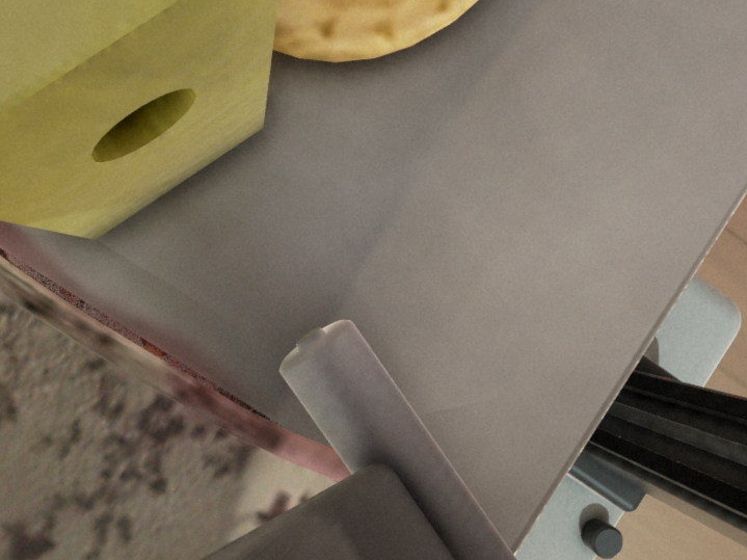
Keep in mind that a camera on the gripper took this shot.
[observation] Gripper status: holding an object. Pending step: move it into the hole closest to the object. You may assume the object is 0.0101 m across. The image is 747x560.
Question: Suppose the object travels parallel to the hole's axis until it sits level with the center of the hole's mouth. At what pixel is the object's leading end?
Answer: (148,103)
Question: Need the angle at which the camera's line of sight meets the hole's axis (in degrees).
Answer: 74
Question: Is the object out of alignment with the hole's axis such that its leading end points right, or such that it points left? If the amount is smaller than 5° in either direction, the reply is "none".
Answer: none
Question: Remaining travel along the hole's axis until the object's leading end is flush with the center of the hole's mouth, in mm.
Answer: 32.0 mm
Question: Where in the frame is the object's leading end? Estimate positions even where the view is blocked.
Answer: (308,335)
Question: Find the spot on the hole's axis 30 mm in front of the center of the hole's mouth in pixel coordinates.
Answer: (281,325)
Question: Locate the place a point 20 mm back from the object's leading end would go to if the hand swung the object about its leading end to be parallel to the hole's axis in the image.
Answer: (404,476)
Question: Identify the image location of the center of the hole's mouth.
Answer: (145,126)
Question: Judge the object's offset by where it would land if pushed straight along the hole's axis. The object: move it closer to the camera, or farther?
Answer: Farther
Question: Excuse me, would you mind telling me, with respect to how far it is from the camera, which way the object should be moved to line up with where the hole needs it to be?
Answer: Farther from the camera
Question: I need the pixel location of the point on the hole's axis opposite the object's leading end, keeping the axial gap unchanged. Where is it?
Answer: (290,338)
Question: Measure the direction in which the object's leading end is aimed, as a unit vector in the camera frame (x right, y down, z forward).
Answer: [-0.57, -0.82, -0.07]
